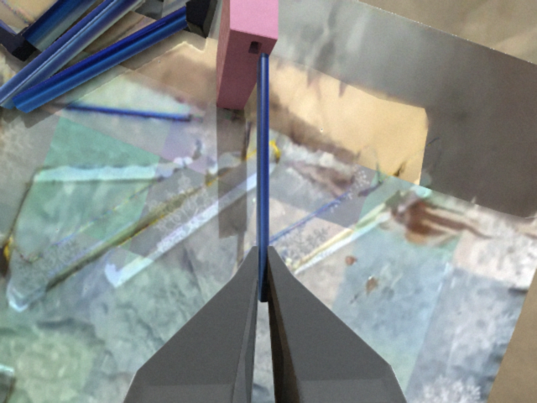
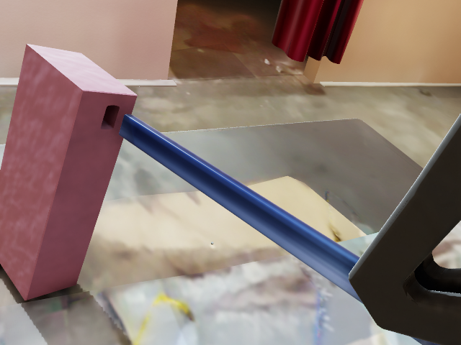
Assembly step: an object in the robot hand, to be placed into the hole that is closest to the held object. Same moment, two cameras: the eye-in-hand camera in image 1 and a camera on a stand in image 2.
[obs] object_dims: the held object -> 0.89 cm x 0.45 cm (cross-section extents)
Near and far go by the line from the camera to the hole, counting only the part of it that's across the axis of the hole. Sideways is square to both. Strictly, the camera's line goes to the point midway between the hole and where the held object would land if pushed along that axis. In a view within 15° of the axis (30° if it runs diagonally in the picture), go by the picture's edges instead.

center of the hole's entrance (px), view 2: [110, 117]
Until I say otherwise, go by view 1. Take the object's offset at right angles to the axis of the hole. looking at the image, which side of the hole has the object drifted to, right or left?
right
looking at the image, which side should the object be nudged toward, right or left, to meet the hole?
left
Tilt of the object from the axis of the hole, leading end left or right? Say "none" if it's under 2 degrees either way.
none
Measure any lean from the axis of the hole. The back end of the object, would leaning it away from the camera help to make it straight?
Yes
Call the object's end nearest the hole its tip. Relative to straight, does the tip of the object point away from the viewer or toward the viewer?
away
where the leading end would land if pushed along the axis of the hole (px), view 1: [262, 50]
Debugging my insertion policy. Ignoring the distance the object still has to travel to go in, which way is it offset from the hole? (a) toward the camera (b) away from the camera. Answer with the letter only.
b
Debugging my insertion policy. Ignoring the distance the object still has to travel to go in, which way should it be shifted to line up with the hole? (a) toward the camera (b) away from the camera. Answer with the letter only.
a
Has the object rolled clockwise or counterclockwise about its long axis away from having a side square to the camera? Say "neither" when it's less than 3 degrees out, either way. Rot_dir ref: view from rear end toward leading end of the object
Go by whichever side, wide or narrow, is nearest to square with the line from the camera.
clockwise
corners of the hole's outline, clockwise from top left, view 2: [107, 104], [120, 105], [112, 129], [100, 129]
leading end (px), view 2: [126, 124]
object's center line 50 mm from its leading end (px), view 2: [215, 183]
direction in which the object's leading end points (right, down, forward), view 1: [0.00, -1.00, 0.08]
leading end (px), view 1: [262, 58]
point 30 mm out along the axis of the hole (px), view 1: [255, 104]
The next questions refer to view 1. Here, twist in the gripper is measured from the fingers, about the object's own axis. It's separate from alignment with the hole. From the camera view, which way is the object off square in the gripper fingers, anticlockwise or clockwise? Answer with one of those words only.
clockwise
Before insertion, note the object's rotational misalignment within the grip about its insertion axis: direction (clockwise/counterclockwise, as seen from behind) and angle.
Clockwise, 18°
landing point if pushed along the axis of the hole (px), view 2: [119, 119]
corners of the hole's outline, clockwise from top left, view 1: [251, 40], [262, 42], [258, 54], [247, 52]
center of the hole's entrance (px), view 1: [255, 47]
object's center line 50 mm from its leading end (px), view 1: [262, 147]
